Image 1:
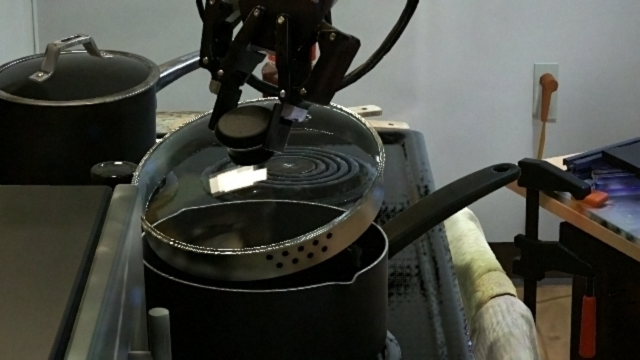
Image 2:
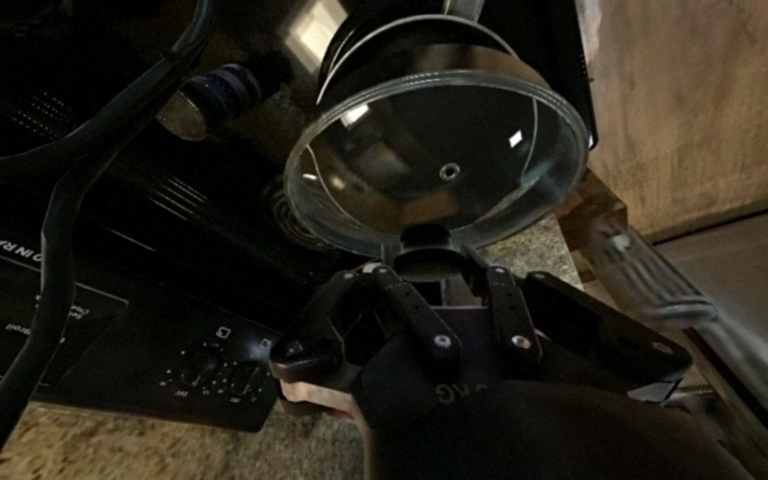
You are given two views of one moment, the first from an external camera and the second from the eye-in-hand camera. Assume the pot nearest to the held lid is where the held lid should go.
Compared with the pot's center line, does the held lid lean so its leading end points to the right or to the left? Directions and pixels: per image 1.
Right
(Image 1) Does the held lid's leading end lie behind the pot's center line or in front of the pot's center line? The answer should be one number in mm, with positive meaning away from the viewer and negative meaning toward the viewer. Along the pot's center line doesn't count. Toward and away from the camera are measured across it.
0
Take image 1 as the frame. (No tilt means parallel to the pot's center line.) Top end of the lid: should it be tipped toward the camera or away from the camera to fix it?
away
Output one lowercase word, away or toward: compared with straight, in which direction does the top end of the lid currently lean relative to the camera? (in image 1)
toward
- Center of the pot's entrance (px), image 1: (262, 243)
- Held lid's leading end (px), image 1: (263, 201)
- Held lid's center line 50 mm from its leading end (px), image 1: (252, 151)
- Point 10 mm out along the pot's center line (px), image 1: (262, 231)
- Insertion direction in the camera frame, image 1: [0.00, 0.94, 0.33]
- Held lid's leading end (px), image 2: (420, 183)
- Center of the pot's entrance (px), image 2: (417, 163)
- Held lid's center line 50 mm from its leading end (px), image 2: (424, 235)
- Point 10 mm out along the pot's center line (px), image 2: (417, 168)
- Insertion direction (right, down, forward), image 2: [0.07, -0.71, 0.70]
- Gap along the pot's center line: 36 mm
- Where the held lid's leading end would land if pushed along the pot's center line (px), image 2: (418, 163)
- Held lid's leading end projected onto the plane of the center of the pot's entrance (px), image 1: (263, 243)
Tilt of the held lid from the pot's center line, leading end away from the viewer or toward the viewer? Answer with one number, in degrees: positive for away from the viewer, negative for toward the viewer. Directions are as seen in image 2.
-19
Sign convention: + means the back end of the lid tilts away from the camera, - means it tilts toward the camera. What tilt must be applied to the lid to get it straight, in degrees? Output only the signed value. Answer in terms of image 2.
-19
